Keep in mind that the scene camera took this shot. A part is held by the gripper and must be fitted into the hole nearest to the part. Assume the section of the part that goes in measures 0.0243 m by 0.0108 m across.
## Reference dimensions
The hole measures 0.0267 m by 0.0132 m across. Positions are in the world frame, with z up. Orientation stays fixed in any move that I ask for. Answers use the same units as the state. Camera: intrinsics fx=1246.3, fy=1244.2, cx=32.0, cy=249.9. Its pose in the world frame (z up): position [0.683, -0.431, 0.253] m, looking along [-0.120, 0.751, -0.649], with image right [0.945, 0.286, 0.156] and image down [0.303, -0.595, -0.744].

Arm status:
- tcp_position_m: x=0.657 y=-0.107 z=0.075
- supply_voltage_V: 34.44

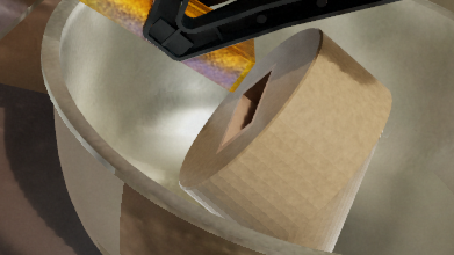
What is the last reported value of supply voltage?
34.44 V
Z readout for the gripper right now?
0.075 m
